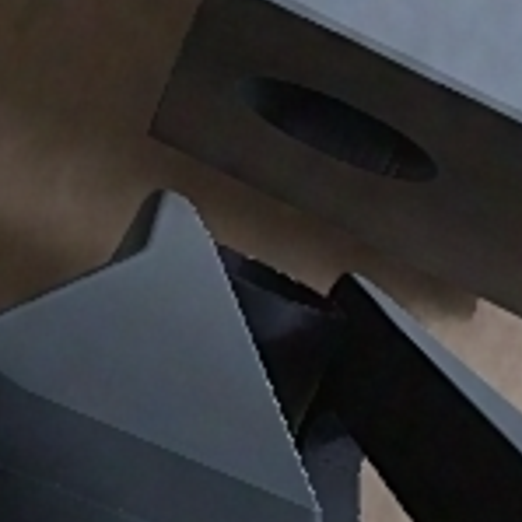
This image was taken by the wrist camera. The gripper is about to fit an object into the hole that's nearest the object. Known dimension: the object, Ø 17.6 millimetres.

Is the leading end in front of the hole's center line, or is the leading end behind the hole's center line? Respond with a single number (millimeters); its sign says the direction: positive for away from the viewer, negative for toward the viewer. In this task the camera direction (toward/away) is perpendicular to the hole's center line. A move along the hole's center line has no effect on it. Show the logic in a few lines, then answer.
Leading end at [261, 274], hole at [335, 130]
Gap along the axis ≈ 12.7 mm
Pushed straight in, it lands at [317, 151]
Its miss has a component of 26.3 px away from the viewer
Scale that way ≈ 2.67 px/mm
Offset = 26.3 / 2.67 = 9.9 mm
Answer: 9.9
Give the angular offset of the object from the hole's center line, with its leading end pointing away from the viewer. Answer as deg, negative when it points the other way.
-16
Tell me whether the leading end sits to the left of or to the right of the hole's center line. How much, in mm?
left, 0.7 mm
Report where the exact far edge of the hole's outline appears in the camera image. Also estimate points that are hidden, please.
[324, 153]
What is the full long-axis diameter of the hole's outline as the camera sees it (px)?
222 px
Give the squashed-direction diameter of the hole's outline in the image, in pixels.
55 px
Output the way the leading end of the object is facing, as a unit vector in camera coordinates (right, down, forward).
[0.42, -0.91, 0.02]
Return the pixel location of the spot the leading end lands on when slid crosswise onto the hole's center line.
[275, 262]
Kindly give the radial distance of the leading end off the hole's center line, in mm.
9.9 mm
